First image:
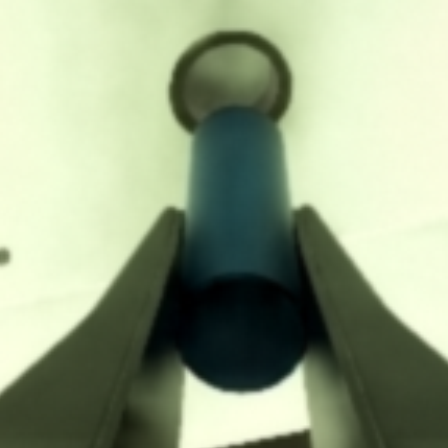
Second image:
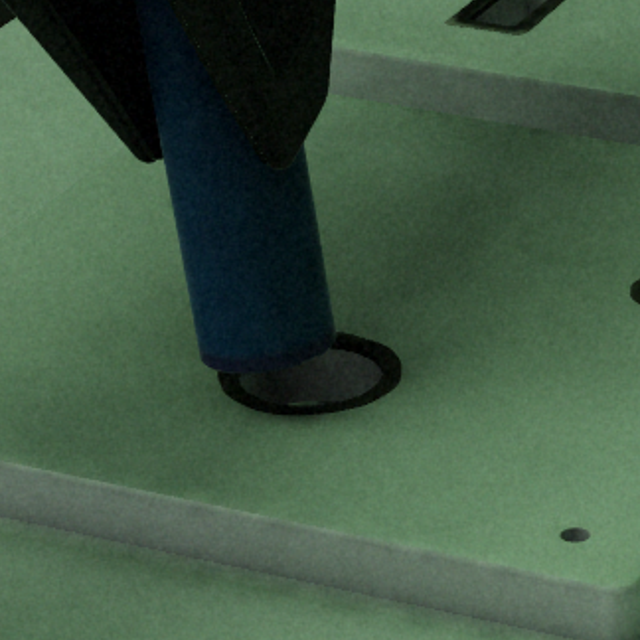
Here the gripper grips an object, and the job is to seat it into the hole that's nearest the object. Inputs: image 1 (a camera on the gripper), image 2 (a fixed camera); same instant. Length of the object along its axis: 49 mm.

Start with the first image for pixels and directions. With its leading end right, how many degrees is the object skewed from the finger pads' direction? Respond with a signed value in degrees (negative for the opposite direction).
0

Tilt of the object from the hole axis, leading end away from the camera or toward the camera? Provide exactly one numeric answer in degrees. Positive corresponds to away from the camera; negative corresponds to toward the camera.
4

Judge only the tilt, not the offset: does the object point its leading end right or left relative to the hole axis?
right

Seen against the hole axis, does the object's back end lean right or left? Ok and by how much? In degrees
left, 8°

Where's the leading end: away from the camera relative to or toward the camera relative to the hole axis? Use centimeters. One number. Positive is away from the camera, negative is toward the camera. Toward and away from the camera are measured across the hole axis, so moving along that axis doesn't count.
0.7

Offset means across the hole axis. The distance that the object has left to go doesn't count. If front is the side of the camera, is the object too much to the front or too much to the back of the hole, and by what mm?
Too much to the back, 7 mm.
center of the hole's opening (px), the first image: (231, 89)
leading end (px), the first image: (237, 148)
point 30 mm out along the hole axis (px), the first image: (264, 175)
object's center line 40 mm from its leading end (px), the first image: (239, 290)
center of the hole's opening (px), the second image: (310, 373)
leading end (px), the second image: (269, 350)
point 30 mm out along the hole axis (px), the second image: (297, 139)
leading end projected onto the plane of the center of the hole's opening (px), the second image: (272, 399)
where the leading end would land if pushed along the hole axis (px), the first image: (231, 131)
